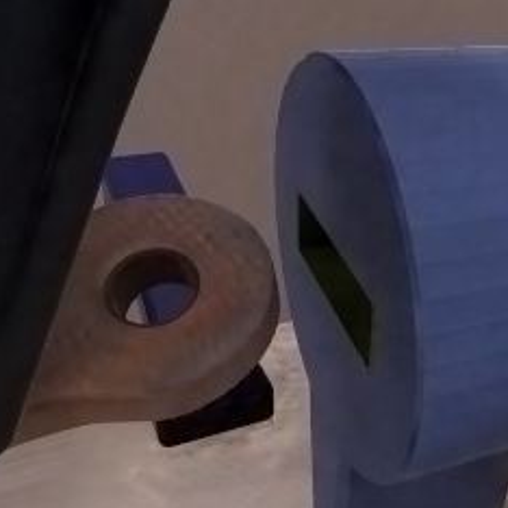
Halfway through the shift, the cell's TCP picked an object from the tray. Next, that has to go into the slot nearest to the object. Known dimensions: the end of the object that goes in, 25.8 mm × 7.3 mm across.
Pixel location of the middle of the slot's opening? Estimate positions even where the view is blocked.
x=330, y=273
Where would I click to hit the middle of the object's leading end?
x=271, y=263
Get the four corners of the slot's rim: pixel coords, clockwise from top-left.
x=298, y=190, x=372, y=305, x=368, y=370, x=298, y=249
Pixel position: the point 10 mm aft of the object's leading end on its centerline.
x=187, y=292
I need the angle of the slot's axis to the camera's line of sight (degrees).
74
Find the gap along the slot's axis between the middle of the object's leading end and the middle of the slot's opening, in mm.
7
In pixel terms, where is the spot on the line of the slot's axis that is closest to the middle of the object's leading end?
x=271, y=283
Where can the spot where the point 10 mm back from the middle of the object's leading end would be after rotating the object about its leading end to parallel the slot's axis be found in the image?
x=183, y=277
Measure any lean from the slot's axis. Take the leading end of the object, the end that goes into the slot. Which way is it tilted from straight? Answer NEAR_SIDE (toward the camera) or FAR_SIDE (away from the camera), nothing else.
NEAR_SIDE
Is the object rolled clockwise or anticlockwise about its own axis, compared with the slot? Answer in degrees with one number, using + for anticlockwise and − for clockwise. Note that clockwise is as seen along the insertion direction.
-23
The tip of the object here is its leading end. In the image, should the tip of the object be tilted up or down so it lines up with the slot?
down
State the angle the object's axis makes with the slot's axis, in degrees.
12
